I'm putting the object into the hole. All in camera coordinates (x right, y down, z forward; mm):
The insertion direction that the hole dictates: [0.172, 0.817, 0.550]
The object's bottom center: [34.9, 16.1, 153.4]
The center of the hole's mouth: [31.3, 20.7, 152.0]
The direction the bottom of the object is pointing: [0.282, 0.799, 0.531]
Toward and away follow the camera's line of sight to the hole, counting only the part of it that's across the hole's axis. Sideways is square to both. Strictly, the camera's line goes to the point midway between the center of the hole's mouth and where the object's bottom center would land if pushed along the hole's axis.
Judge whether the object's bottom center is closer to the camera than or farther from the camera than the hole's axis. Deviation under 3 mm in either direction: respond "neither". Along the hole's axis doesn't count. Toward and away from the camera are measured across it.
farther
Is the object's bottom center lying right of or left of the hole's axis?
right
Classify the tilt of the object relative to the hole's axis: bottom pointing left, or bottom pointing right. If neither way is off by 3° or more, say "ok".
right
